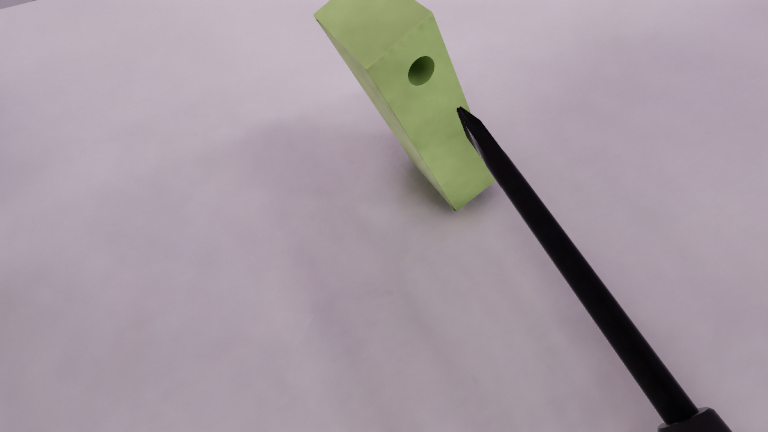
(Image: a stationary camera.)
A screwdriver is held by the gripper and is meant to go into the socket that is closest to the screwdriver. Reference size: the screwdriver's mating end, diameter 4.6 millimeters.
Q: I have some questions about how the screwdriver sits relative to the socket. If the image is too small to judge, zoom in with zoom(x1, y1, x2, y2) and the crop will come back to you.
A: zoom(410, 40, 610, 240)
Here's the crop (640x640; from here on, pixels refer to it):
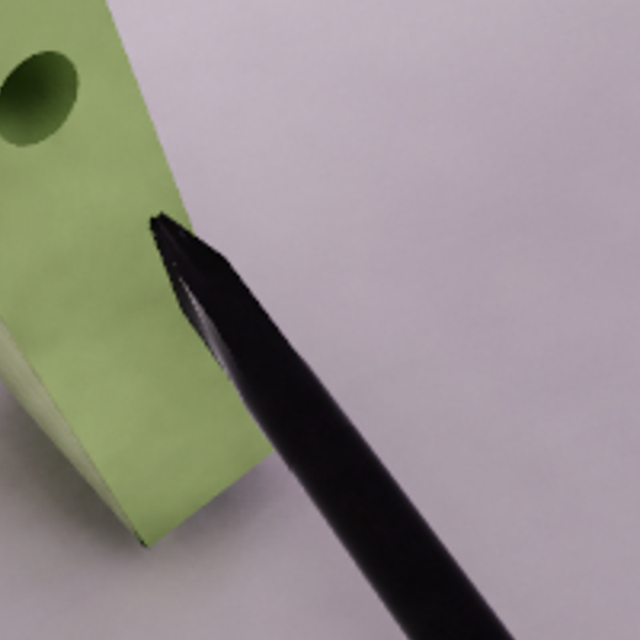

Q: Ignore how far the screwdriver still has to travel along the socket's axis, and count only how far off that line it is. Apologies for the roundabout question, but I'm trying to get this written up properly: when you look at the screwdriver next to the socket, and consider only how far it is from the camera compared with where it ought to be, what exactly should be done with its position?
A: Move it closer to the camera

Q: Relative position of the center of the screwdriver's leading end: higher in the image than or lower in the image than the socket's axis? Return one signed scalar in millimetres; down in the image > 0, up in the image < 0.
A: 0.7

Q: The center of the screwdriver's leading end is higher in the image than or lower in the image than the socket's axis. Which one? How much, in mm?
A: Lower, 0.7 mm

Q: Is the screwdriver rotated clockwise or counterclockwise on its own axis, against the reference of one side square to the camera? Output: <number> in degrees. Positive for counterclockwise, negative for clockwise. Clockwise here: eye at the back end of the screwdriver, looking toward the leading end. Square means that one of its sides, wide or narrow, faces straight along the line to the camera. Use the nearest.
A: -22

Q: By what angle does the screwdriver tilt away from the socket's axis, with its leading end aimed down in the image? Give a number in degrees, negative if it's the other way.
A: -9

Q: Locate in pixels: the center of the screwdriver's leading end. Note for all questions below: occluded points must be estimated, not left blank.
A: (156, 220)

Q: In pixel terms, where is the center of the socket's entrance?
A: (36, 100)

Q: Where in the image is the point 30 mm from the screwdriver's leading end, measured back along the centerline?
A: (399, 555)

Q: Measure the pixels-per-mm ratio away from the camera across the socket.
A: 10.3

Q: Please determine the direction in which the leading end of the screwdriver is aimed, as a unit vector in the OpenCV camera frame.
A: [-0.36, -0.78, 0.51]

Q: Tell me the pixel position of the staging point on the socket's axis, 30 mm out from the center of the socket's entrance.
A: (300, 330)

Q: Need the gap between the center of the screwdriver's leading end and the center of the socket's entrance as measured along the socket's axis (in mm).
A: 12.6 mm

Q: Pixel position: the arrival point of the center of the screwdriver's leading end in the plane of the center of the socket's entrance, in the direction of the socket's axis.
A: (60, 135)

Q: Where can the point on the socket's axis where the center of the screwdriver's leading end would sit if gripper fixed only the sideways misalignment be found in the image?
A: (134, 185)

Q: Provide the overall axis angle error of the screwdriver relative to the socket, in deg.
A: 9°
